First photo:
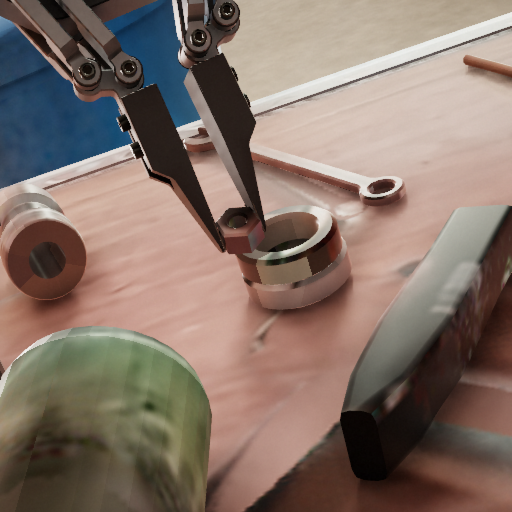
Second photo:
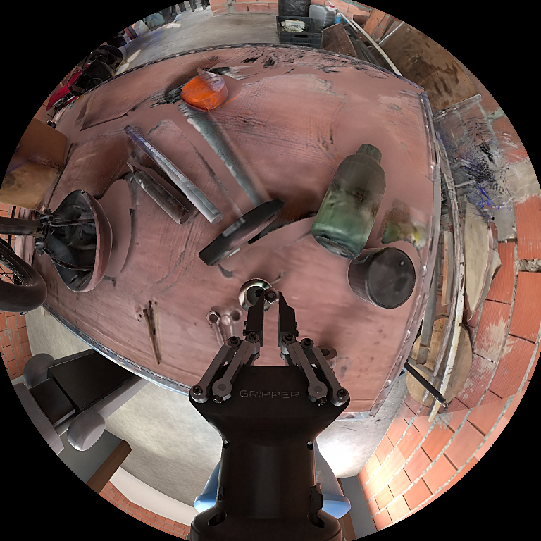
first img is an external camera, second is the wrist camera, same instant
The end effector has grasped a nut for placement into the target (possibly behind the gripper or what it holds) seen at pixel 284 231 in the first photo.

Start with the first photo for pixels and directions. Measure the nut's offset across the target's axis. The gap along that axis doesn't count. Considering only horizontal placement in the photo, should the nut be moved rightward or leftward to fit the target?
It should be moved rightward.
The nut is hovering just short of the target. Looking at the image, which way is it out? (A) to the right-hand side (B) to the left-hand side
B
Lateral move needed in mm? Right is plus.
14.7 mm
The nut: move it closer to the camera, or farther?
Farther
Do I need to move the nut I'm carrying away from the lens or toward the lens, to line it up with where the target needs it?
I need to move it away from the lens.
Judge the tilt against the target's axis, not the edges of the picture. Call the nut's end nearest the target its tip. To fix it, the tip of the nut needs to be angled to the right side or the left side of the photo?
It needs to be angled to the right side.
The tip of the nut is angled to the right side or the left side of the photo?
It is angled to the left side.
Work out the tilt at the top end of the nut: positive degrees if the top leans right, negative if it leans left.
+2.7°
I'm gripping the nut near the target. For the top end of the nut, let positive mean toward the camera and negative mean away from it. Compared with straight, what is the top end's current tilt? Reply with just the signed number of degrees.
16.3
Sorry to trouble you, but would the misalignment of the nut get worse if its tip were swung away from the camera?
Yes
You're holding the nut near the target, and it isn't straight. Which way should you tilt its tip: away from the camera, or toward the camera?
toward
